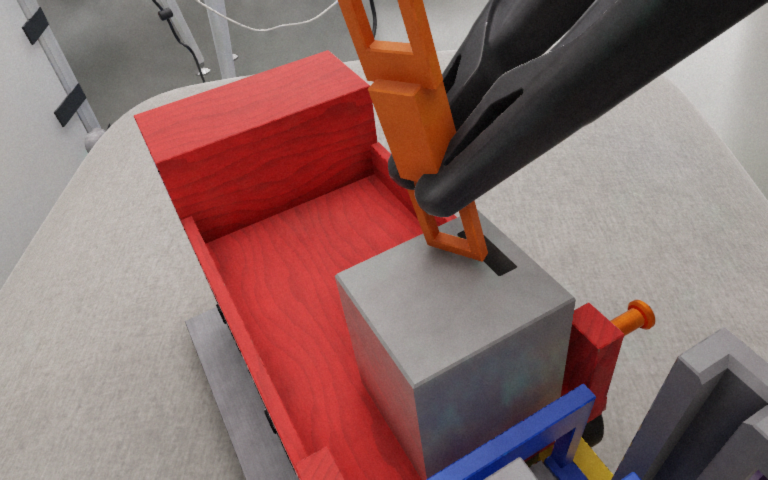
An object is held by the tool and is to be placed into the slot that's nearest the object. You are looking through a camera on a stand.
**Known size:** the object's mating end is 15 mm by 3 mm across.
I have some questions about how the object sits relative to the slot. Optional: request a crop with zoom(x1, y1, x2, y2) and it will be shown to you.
zoom(320, 10, 630, 320)
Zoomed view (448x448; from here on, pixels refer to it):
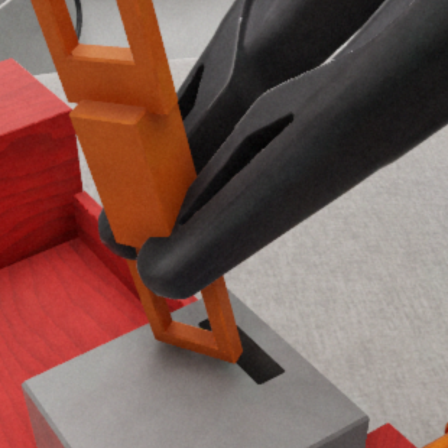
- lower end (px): (198, 345)
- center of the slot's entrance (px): (239, 346)
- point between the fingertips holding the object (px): (123, 232)
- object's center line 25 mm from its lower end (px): (162, 231)
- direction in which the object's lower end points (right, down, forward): [0.29, 0.65, 0.71]
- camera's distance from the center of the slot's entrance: 14.0 cm
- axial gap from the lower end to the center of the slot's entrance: 1.7 mm
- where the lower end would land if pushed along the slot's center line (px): (198, 353)
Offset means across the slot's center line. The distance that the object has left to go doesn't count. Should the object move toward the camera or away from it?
away
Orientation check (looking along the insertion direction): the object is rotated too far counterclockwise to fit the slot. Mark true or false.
True
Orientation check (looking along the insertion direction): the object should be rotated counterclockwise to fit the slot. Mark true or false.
False
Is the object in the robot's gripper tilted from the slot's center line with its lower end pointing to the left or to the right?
right
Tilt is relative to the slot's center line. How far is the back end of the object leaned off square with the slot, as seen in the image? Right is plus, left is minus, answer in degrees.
-10°
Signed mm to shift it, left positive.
-6.6 mm
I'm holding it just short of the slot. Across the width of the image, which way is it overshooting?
To the left.
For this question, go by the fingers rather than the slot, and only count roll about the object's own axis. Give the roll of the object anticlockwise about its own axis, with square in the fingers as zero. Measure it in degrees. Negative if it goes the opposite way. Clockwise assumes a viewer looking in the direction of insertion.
28
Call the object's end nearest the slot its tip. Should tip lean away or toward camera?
toward
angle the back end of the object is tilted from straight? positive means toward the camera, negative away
+5°
